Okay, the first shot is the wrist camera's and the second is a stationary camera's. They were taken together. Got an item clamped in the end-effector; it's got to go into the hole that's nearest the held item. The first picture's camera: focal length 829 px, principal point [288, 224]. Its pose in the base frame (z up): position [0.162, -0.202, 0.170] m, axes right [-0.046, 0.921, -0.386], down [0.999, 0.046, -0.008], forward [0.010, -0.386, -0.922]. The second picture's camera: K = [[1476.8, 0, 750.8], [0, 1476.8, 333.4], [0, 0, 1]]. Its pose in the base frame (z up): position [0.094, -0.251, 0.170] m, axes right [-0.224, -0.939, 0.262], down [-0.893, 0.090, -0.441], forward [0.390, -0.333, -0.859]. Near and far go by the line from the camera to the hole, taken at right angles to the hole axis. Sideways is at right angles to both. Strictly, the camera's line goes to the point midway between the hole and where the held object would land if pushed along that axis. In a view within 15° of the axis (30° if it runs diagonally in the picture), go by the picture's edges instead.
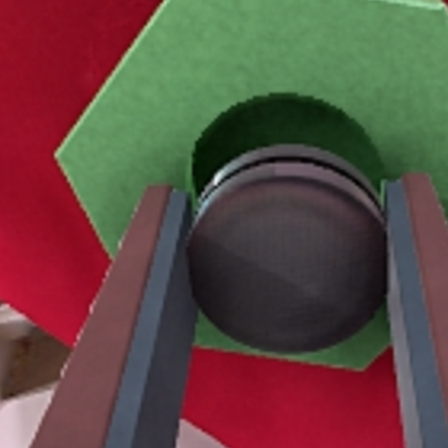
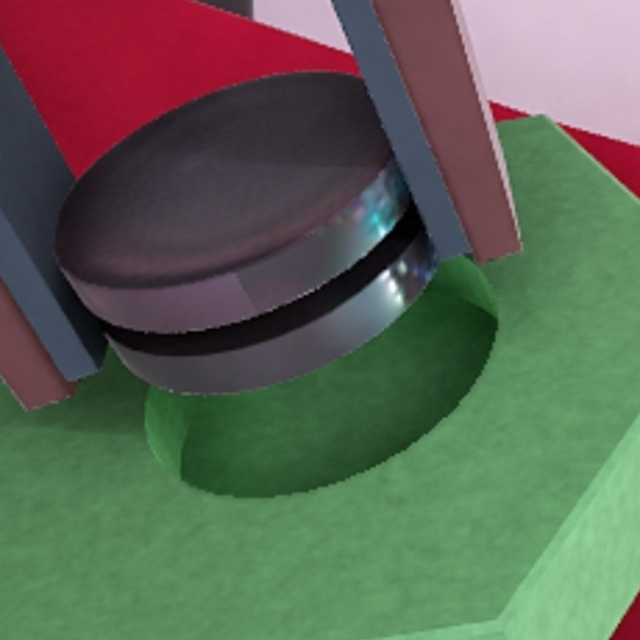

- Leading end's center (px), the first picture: [290, 233]
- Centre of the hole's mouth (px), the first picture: [285, 190]
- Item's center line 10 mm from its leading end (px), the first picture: [288, 261]
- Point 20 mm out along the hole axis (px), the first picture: [279, 240]
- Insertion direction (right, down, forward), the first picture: [0.04, -0.42, 0.91]
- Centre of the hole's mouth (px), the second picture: [322, 356]
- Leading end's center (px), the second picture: [284, 276]
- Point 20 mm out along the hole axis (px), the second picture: [236, 197]
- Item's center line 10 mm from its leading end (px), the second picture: [240, 194]
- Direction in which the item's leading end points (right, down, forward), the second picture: [0.20, 0.73, 0.65]
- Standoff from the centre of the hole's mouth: 6.8 mm
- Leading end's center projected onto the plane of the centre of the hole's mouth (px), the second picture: [311, 326]
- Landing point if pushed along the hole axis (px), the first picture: [291, 216]

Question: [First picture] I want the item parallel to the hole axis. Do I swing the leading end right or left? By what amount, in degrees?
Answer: Right, 1.1°

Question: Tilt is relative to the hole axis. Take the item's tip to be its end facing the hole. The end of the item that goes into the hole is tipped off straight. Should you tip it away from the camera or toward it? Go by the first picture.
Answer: away

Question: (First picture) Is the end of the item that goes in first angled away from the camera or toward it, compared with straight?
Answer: toward

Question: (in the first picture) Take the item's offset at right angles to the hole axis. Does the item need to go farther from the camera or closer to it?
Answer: Closer to the camera, by 4.9 mm.

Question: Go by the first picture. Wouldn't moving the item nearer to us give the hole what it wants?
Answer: Yes

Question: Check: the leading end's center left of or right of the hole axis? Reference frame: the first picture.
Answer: Right

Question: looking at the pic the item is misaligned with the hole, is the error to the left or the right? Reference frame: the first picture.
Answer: to the right

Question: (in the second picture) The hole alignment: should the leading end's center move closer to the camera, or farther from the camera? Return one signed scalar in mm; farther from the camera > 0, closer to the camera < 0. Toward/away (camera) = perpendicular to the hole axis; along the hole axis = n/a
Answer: -5.1
